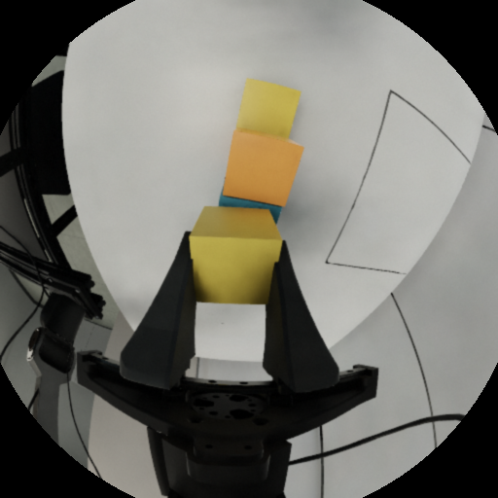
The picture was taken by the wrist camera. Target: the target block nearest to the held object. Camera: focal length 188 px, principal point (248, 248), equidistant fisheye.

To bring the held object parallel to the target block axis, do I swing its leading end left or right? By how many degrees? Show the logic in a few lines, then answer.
Leading end at (235, 236)
30 mm back along its center line: (234, 263)
If it were straight, that would be at (232, 269)
The difference has a component of 1.9 px right
At about 1.92 px/mm, that's 1.9 / 1.92 = 1.0 mm
Its back end leans asin(1.0 / 30) = 2° that way, so its leading end points left
=> right, 2°

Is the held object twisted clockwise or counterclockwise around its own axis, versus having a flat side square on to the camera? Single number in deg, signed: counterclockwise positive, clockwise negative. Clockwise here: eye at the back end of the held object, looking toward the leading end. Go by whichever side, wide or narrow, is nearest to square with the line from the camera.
-1

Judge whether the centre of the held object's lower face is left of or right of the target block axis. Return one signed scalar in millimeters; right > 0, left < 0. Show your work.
Leading end at (235, 236), target block at (245, 227)
Gap along the axis ≈ 7.5 mm
Pushed straight on, it lands at (235, 229)
Its miss has a component of 9.6 px left
Scale that way ≈ 1.48 px/mm
Offset = 9.6 / 1.48 = 6.5 mm
=> -6.5

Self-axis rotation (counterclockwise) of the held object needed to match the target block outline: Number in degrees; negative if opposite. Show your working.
Across its leading end, its midline runs from (204, 235) to (265, 237)
Matched to the target block, that would run from (204, 231) to (264, 241)
So it's rolled about 7° counterclockwise
=> -7

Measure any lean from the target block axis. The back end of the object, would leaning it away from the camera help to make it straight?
Yes

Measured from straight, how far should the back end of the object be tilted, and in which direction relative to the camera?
9°, away from the camera
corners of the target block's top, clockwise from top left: (219, 195), (282, 207), (266, 254), (212, 246)
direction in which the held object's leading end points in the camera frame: [-0.05, -0.52, 0.85]
